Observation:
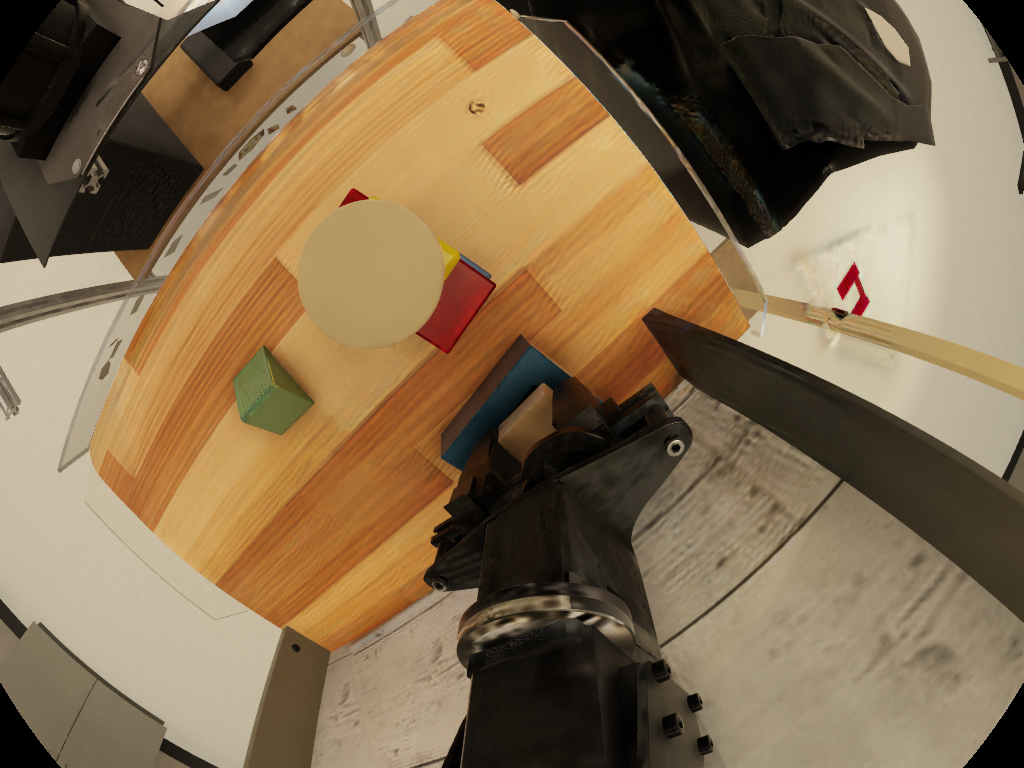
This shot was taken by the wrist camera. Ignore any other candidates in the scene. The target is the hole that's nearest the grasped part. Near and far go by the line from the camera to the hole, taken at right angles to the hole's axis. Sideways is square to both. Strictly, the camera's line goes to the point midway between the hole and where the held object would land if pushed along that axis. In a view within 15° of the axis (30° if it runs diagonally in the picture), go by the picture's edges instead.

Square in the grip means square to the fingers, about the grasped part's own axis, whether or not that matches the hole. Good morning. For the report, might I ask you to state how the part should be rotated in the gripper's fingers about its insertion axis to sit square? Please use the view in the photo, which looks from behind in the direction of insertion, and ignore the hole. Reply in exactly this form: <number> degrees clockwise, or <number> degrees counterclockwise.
8 degrees clockwise
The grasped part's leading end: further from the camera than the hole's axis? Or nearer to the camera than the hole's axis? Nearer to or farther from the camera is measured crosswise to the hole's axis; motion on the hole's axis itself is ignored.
Nearer
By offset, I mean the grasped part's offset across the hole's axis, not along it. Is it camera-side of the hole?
Yes.
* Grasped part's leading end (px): (544, 425)
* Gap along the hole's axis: 5.5 mm
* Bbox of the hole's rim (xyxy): [490, 383, 584, 470]
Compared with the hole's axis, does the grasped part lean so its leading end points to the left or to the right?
Right
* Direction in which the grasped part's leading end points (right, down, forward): [0.03, -0.38, 0.92]
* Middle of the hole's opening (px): (538, 429)
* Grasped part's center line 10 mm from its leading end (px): (545, 436)
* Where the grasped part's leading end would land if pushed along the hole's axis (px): (541, 420)
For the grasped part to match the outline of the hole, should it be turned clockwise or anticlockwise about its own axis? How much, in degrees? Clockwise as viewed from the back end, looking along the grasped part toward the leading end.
2° anticlockwise
